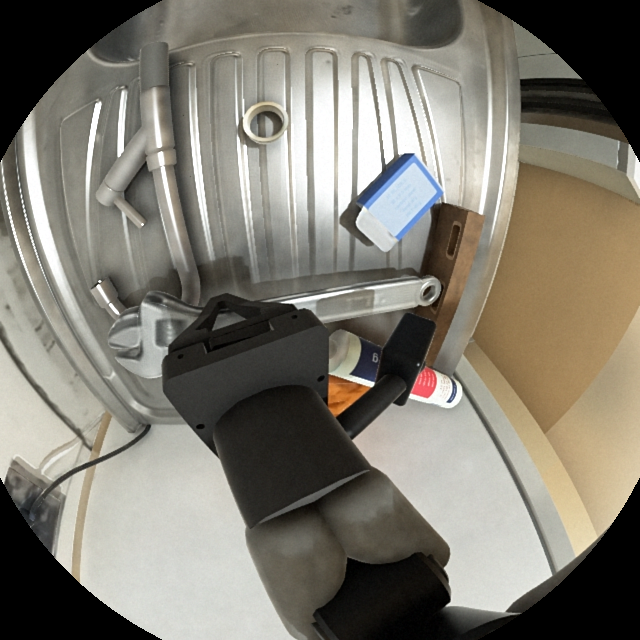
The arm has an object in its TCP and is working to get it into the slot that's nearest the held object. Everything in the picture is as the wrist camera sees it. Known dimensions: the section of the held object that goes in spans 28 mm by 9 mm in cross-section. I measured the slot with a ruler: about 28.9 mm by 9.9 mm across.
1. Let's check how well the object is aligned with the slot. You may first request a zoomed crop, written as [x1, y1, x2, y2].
[330, 230, 460, 360]
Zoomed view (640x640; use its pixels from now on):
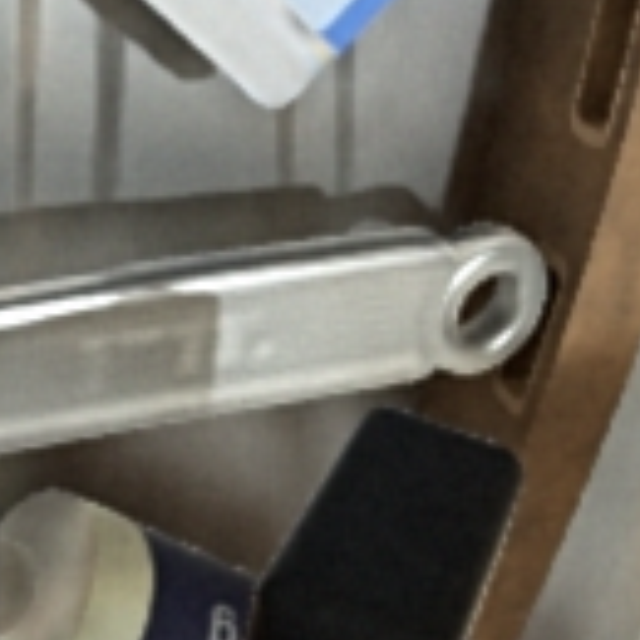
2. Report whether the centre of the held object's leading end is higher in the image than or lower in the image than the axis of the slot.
higher
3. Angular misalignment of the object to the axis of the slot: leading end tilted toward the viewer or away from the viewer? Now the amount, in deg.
2° away
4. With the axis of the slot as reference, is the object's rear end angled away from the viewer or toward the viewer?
toward
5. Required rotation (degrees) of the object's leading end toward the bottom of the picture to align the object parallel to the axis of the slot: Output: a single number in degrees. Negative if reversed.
7
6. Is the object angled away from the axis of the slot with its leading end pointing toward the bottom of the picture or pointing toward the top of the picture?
up
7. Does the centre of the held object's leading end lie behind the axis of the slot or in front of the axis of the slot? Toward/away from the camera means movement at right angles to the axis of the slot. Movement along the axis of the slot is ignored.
in front
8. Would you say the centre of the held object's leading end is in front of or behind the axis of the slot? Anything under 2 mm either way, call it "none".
in front
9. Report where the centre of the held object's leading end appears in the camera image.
(534,290)
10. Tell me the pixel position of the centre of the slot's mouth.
(528,329)
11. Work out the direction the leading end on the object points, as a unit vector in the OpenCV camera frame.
[0.97, -0.17, 0.19]
